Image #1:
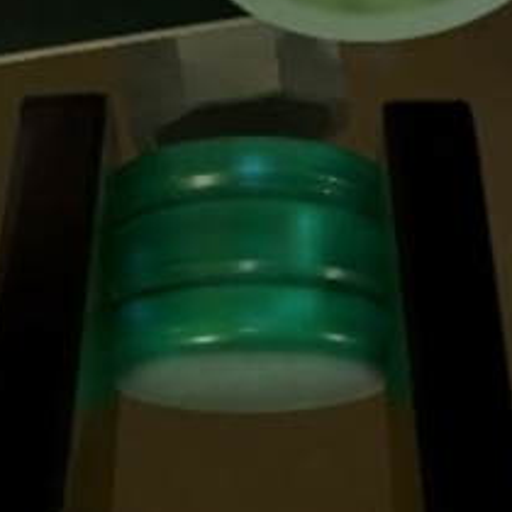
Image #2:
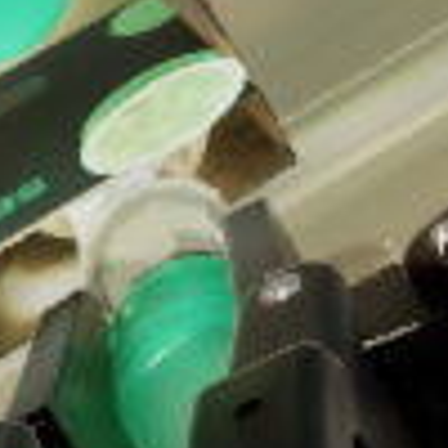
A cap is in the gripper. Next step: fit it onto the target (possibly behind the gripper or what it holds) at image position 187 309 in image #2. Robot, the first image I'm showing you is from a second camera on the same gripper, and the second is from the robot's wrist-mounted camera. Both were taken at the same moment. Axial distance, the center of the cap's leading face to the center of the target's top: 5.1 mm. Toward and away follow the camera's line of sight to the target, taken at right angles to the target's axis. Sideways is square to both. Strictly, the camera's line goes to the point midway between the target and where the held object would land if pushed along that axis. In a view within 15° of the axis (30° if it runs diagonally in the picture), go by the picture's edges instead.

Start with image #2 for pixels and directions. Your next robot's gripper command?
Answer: Swing the cap's rear end 9° right and 4° away from the camera, pivoting on its leading end. Then guide it straight on.
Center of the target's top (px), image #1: (241, 133)
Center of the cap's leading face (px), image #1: (247, 189)
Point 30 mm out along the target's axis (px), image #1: (297, 479)
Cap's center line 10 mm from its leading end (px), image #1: (247, 300)
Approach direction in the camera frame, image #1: [-0.14, -0.93, 0.33]
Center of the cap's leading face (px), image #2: (197, 332)
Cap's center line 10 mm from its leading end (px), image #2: (206, 377)
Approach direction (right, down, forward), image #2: [-0.26, -0.28, 0.92]
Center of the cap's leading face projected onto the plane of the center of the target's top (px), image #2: (187, 311)
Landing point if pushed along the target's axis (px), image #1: (238, 135)
